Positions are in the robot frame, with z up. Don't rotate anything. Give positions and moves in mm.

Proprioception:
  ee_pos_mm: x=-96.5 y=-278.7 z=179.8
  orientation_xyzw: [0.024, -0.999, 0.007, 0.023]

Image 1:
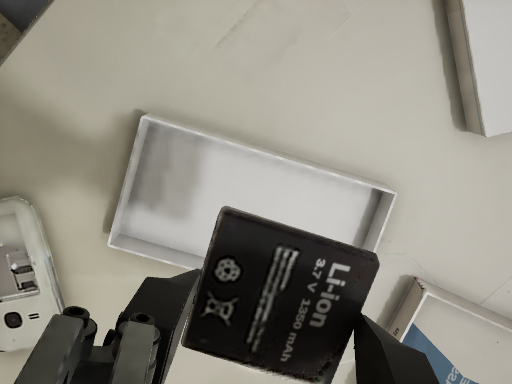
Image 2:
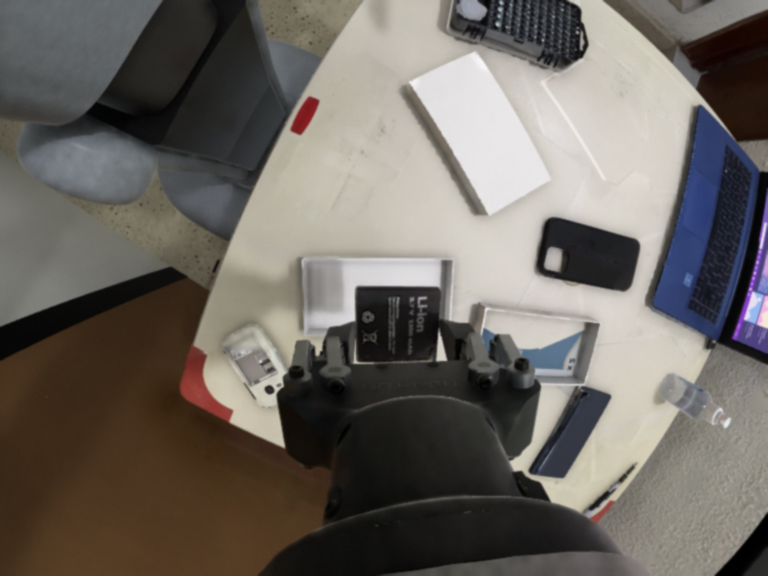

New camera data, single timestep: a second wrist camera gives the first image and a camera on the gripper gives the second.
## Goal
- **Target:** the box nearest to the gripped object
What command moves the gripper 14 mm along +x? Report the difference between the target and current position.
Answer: x=14.0 y=0.0 z=0.0
